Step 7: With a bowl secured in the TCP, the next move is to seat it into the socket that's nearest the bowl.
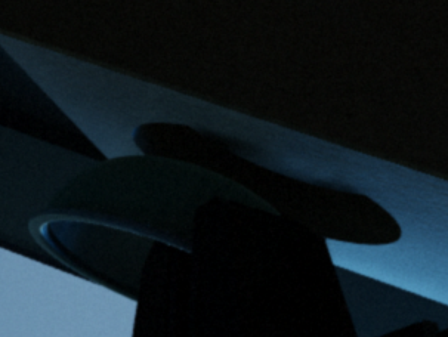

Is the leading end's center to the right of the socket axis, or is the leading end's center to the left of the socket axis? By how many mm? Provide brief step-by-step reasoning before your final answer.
Leading end at x=202, y=200, socket at x=265, y=190
Gap along the axis ≈ 5.4 mm
Pushed straight in, it lands at x=210, y=181
Its miss has a component of 54.1 px to the left
Scale that way ≈ 4.01 px/mm
Offset = 54.1 / 4.01 = 13.5 mm
So: 13.5 mm left

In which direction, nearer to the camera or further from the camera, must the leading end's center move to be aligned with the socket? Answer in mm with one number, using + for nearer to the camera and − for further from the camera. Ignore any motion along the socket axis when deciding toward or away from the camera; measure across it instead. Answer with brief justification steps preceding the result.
Leading end at x=202, y=200, socket at x=265, y=190
Gap along the axis ≈ 5.4 mm
Pushed straight in, it lands at x=210, y=181
Its miss has a component of 11.5 px further from the camera
Scale that way ≈ 0.89 px/mm
Offset = 11.5 / 0.89 = 12.9 mm
So: 12.9

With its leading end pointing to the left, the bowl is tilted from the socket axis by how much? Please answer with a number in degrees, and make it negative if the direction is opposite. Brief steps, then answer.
Leading end at x=202, y=200
10 mm back along its center line: x=188, y=234
If it were straight, that would be at x=188, y=236
The difference has a component of 0.3 px to the right
At about 3.97 px/mm, that's 0.3 / 3.97 = 0.1 mm
Its tail end leans asin(0.1 / 10) = 1° that way, so its leading end points to the left
So: 1

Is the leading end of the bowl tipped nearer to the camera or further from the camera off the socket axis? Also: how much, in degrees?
10° further

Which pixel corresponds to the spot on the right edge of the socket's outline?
x=393, y=242

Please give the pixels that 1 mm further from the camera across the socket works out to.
1.0

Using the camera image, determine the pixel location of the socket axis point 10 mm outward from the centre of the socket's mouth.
x=250, y=228

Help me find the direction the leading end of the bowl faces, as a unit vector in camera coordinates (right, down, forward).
[0.32, -0.88, 0.36]

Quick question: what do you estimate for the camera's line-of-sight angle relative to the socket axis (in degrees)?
77

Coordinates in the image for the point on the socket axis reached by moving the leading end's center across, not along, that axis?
x=257, y=211
